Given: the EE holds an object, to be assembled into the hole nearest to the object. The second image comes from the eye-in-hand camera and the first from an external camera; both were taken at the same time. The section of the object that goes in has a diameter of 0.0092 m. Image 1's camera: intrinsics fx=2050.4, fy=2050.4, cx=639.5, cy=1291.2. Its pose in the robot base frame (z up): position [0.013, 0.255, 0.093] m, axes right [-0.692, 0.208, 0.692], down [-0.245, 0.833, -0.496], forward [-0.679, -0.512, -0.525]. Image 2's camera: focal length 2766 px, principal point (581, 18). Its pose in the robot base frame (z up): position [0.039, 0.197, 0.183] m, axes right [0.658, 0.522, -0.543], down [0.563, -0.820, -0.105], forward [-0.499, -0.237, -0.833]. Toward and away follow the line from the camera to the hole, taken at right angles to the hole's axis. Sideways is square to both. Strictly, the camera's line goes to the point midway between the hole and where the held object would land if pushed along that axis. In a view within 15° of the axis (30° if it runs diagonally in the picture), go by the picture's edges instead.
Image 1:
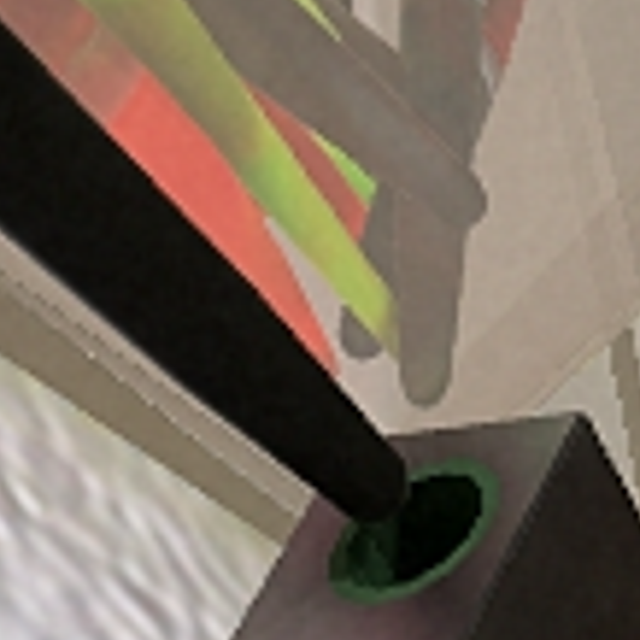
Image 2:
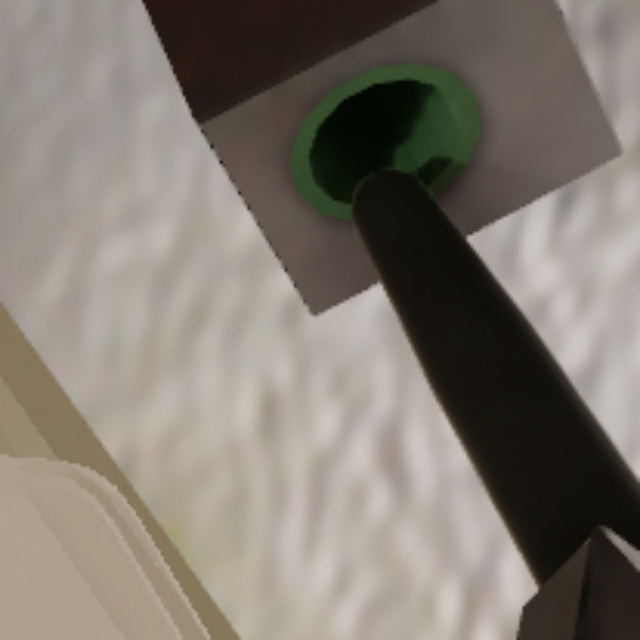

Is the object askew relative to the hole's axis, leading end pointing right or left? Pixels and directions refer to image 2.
left
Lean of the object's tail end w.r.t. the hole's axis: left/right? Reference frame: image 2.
right
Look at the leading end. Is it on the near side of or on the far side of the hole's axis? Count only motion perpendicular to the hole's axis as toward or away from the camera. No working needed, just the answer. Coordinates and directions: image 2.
far side
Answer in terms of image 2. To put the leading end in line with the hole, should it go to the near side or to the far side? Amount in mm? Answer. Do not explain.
near side, 2.2 mm
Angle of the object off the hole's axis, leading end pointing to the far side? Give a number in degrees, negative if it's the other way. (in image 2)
-15
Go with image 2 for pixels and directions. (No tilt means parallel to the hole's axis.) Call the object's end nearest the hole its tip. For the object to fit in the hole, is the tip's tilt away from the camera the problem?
No
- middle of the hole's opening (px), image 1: (412, 530)
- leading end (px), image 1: (393, 504)
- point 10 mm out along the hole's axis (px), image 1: (332, 407)
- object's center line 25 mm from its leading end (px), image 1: (90, 218)
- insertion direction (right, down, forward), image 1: [0.42, 0.49, 0.76]
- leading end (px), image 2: (376, 184)
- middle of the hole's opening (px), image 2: (386, 144)
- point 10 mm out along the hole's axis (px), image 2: (435, 239)
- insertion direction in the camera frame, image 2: [-0.36, -0.58, 0.73]
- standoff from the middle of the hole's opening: 0.8 mm
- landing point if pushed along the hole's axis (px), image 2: (373, 177)
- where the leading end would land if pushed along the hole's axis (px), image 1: (399, 513)
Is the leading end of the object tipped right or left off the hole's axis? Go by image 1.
right
